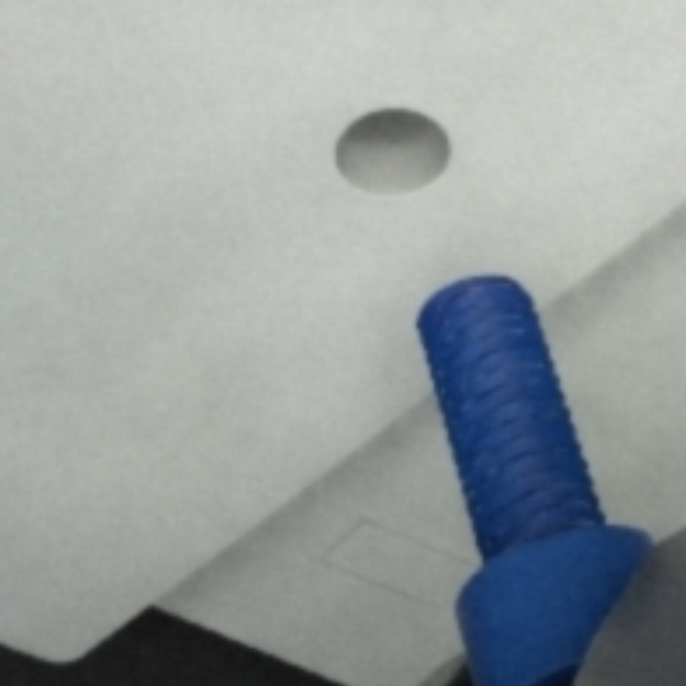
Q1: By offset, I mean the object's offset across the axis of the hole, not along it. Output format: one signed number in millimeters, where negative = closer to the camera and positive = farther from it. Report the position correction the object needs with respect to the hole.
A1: 2

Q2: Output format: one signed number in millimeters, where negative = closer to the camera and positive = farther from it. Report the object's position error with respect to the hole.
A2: -2

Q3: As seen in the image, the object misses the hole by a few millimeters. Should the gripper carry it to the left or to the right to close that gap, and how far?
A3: To the left, 5 mm

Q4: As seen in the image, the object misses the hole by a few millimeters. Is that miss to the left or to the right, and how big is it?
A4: To the right, 5 mm

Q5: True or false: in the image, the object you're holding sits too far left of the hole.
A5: False

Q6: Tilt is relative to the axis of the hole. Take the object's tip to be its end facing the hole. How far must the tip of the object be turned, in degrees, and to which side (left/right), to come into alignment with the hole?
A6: 8 degrees, right

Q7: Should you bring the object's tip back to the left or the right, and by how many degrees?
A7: The right, 8°

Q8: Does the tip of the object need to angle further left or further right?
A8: Further right

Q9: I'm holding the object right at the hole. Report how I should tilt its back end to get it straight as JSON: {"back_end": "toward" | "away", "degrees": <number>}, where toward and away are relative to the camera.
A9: {"back_end": "toward", "degrees": 10}
